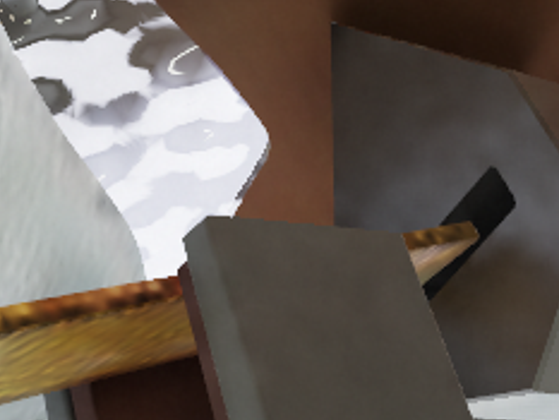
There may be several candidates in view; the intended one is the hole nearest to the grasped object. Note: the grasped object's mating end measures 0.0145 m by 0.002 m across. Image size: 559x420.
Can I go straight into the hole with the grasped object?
No. Swing the grasped object's tail end 13° toward the top of the picture and 9° further from the camera, pivoting on its leading end. Twist it 10° anticlockwise, as seen from its tail end. Move the grasped object 0.0022 m toward the top of the picture. Then guide it straight in.
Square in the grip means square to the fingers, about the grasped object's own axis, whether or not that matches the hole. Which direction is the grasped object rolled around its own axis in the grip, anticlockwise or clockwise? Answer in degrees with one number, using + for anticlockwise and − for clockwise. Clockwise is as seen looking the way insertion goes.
2
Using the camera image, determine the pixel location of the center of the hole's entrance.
(451, 243)
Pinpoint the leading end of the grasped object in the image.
(436, 263)
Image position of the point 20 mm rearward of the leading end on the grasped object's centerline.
(298, 293)
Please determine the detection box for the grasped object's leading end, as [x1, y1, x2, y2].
[388, 218, 486, 305]
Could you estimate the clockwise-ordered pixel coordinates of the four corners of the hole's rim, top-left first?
(493, 162), (518, 203), (411, 321), (390, 280)
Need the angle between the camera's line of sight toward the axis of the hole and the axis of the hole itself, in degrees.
46
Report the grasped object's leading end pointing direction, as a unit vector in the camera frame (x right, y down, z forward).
[0.68, -0.09, 0.72]
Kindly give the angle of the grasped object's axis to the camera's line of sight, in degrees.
39
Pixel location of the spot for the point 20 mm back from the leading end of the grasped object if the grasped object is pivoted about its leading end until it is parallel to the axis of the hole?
(279, 238)
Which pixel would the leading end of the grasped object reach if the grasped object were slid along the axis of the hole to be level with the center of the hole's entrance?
(447, 265)
